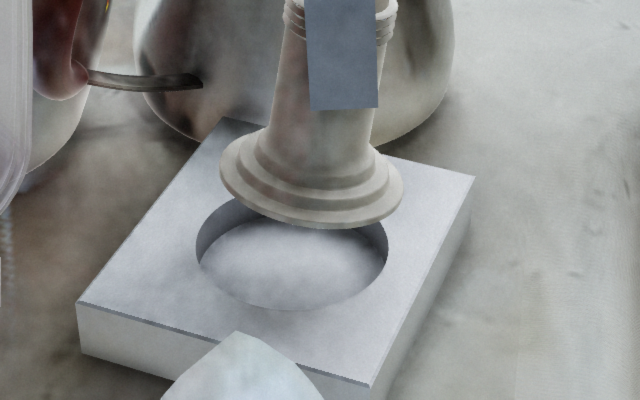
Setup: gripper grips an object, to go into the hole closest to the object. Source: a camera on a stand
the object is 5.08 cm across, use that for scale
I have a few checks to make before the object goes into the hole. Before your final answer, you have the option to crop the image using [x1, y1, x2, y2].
[120, 30, 490, 400]
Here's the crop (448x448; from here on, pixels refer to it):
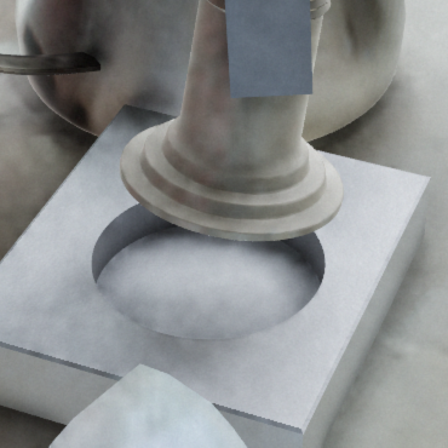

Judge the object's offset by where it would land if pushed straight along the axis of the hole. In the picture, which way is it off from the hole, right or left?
right

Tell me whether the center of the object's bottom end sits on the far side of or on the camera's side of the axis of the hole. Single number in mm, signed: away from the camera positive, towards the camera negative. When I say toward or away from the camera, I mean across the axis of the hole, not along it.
-0.3

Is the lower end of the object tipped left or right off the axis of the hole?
left

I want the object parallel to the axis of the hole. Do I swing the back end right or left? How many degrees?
8° left

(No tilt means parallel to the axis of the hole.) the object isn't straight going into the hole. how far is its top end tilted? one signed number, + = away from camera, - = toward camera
+7°
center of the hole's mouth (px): (208, 259)
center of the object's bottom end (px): (231, 180)
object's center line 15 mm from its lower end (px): (241, 122)

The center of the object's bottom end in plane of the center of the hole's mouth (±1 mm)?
no
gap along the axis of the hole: 23.5 mm
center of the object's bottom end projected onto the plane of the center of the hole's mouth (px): (230, 260)
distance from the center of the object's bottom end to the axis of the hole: 5.1 mm
